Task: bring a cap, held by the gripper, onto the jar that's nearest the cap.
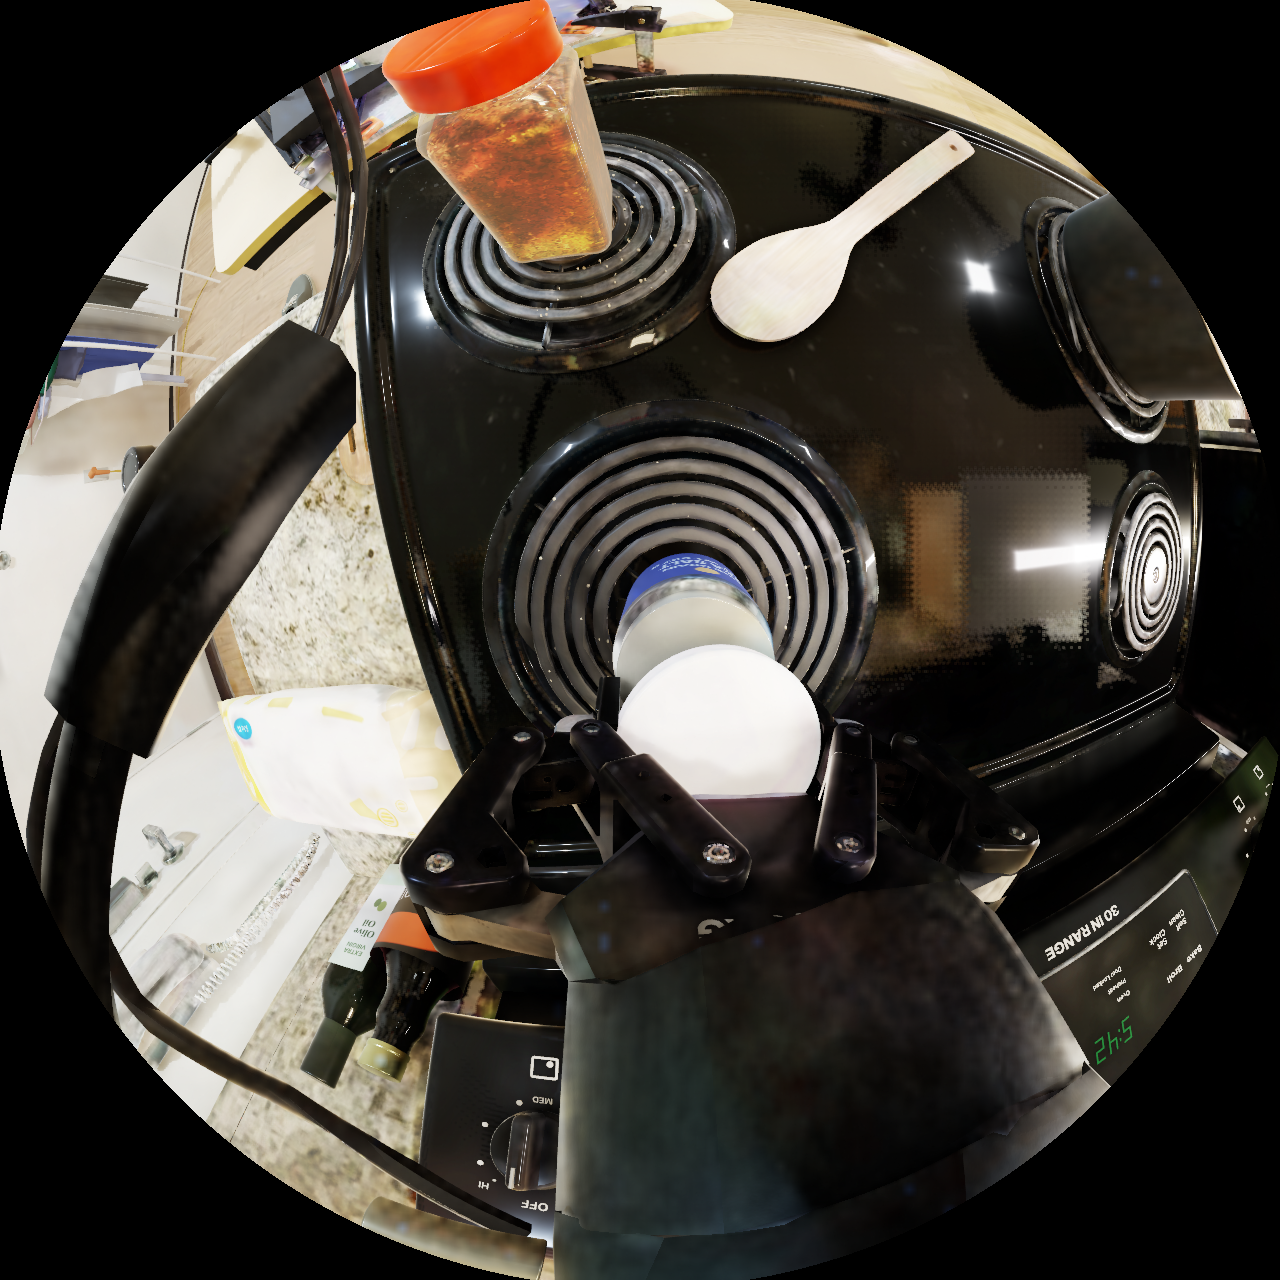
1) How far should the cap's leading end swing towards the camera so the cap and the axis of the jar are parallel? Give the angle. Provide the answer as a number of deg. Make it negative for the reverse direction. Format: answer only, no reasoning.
12
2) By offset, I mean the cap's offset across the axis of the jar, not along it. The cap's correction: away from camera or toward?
Toward the camera.
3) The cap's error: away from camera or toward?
Away from the camera.
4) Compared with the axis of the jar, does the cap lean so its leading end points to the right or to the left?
left
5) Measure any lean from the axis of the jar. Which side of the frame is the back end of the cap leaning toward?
Right
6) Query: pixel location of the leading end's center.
(715, 745)
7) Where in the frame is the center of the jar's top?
(696, 675)
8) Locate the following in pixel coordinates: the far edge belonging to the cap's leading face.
(733, 830)
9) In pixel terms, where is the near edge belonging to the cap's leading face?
(692, 646)
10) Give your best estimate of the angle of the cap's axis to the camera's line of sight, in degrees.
22°
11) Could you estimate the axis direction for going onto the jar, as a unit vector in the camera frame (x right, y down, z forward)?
[0.04, -0.32, 0.95]
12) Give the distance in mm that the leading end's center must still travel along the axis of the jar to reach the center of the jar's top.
26 mm
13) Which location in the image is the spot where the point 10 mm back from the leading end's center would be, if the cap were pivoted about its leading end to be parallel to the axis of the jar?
(718, 762)
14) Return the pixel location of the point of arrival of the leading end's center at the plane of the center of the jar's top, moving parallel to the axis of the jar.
(707, 709)
